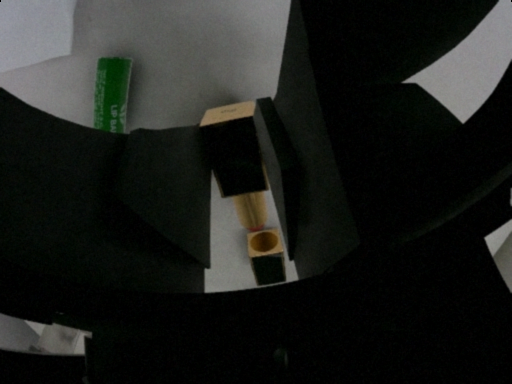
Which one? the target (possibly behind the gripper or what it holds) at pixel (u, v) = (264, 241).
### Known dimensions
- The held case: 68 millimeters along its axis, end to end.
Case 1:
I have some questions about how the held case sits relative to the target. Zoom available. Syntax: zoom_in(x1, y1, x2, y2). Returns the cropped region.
zoom_in(160, 120, 360, 320)
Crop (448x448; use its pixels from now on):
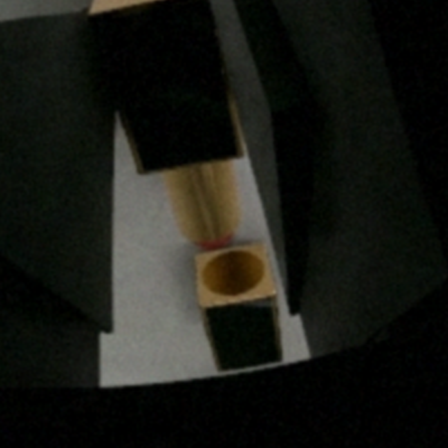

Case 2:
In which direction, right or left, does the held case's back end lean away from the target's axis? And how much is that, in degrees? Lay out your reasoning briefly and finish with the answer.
Leading end at (212, 231)
50 mm back along its center line: (172, 63)
If it were straight, that would be at (175, 53)
The difference has a component of 4.7 px left
At about 4.79 px/mm, that's 4.7 / 4.79 = 1.0 mm
Its back end leans asin(1.0 / 50) = 1° that way, so its leading end points right
Final answer: Left, 1 degree

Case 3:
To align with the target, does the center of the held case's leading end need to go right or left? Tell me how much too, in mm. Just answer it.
Right, 3.4 mm

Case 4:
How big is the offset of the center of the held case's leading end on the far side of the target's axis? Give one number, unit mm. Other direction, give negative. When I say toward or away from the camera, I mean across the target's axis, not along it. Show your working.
Leading end at (212, 231), target at (233, 272)
Gap along the axis ≈ 22.8 mm
Pushed straight in, it lands at (225, 289)
Its miss has a component of 15.2 px toward the camera
Scale that way ≈ 2.37 px/mm
Offset = 15.2 / 2.37 = 6.4 mm
Final answer: -6.4

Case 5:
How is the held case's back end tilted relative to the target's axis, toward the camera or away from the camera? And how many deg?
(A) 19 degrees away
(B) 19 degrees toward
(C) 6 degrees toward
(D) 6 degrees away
C

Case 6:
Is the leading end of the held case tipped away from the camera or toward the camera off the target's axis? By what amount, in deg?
Away, 6 degrees
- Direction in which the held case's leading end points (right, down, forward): [0.16, 0.77, 0.61]
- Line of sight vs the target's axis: 45 degrees
